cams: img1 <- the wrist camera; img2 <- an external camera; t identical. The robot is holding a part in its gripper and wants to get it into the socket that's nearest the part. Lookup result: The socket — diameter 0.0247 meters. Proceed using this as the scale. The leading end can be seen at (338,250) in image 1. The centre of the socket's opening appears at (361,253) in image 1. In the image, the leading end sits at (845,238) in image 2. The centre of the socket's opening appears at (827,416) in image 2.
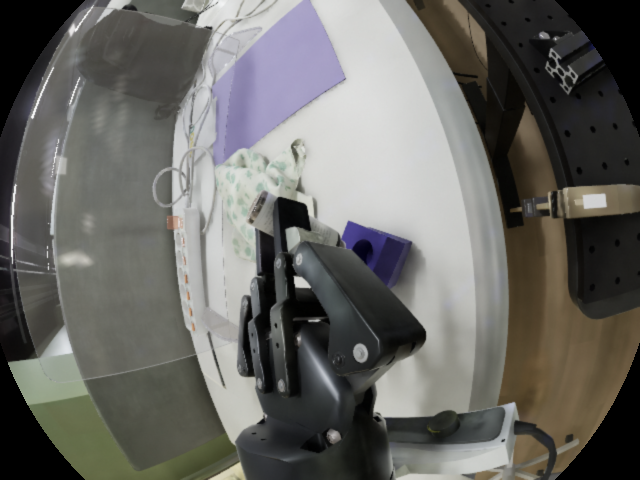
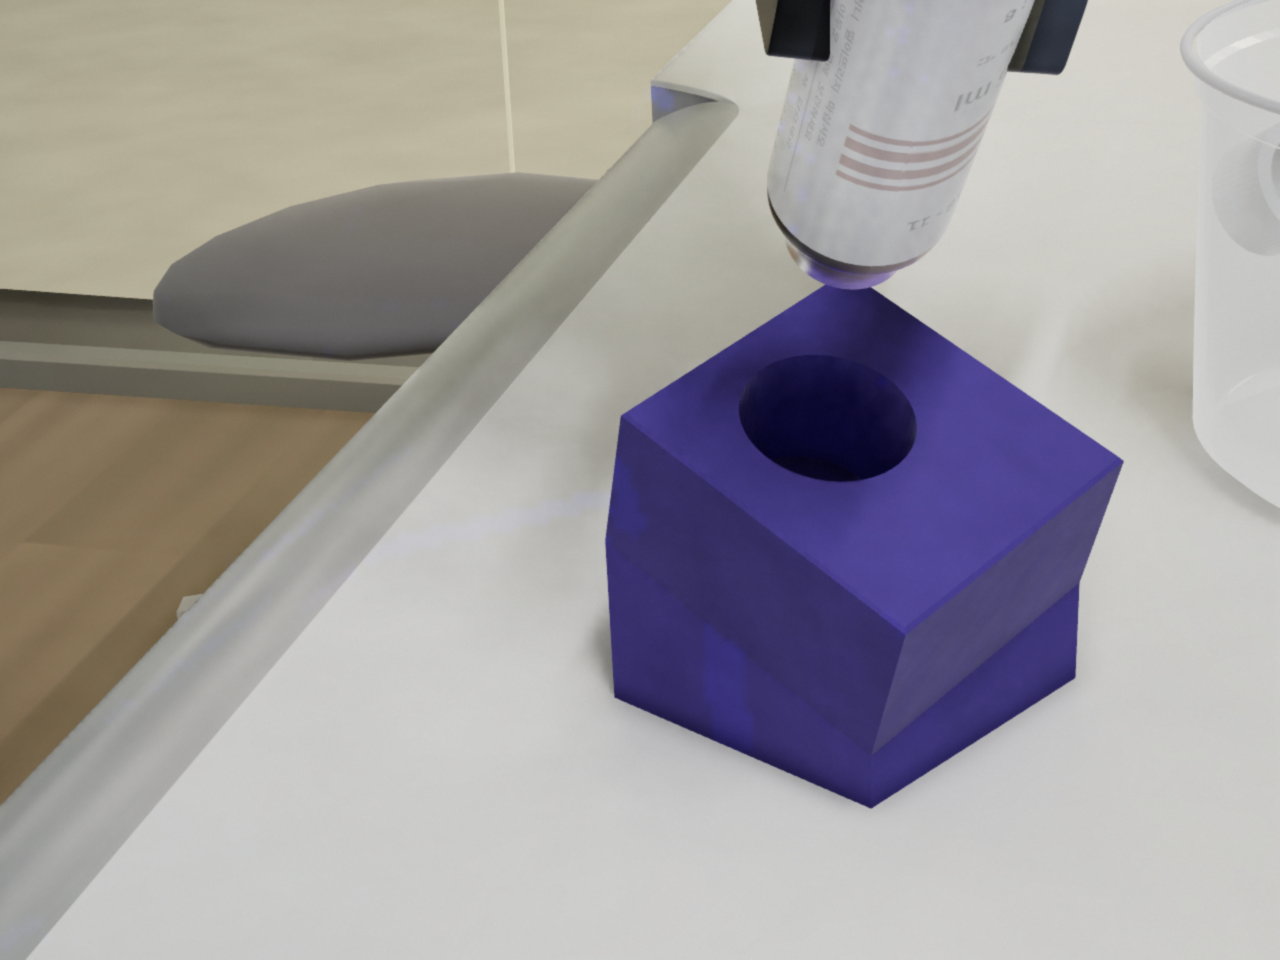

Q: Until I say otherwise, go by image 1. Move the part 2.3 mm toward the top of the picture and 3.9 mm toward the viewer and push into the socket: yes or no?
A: No. That move goes the wrong way. Swing the part's tail end 12° toward the bottom of the picture and 8° toward the viewer, pivoting on its leading end. Move the part 2.3 mm toward the top of the picture and 3.9 mm away from the viewer. Then push it straight in.
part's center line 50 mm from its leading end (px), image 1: (280,219)
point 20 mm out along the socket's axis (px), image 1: (344,249)
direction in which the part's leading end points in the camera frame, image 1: [0.79, 0.42, 0.44]
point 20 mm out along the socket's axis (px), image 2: (851,308)
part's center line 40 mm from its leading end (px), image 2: (909,32)
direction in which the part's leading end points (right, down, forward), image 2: [-0.10, 0.49, 0.87]
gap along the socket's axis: 28.3 mm
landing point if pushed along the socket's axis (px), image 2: (812,394)
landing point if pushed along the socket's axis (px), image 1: (364,257)
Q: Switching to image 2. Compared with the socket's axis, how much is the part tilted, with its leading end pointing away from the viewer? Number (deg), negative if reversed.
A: +14
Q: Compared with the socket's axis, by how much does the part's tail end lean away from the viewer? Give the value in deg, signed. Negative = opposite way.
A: -14
